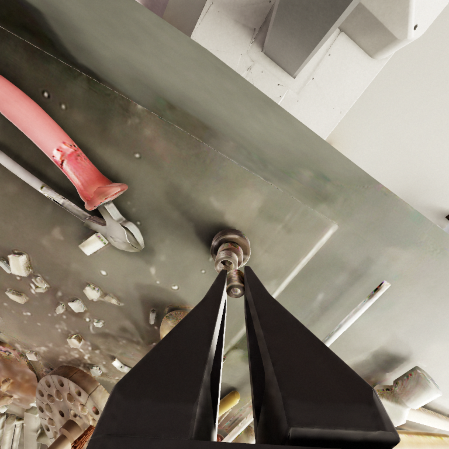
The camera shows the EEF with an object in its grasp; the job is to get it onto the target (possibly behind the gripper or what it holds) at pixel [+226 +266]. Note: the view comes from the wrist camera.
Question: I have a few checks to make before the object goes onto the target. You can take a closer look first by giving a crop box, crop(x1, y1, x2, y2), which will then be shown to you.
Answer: crop(190, 230, 290, 330)
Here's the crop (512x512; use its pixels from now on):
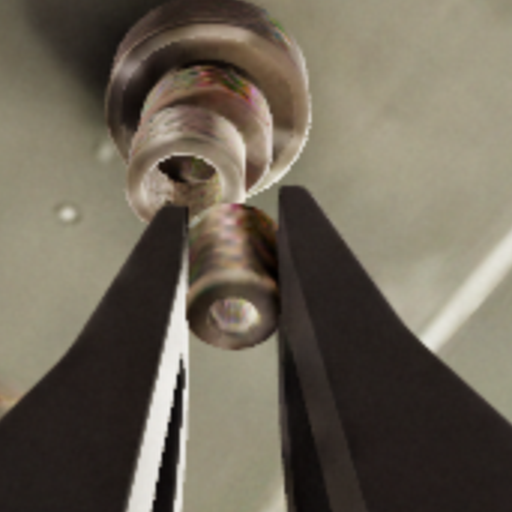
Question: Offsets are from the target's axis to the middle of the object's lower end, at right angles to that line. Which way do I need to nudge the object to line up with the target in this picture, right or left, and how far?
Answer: Left, 6.2 mm
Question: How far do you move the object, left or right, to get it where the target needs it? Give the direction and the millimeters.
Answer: 6.2 mm left
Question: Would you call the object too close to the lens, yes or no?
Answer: Yes
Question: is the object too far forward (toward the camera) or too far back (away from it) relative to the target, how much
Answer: too far forward, 2.4 mm
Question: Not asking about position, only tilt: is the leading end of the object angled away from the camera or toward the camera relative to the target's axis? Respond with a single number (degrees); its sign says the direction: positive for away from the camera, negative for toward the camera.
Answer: -7
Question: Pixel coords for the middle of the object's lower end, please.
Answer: (232, 235)
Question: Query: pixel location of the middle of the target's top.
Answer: (185, 190)
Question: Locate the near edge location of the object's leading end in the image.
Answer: (235, 198)
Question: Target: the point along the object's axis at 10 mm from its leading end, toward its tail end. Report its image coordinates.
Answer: (233, 300)
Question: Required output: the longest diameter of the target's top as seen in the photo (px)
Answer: 122 px
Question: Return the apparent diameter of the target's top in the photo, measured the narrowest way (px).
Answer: 102 px
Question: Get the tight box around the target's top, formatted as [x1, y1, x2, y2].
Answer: [124, 138, 245, 241]
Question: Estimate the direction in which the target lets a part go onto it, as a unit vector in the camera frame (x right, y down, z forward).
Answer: [0.06, -0.37, 0.93]
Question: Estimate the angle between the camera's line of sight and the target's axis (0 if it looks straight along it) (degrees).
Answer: 34°
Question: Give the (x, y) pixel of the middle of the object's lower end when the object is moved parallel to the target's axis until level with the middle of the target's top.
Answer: (233, 177)
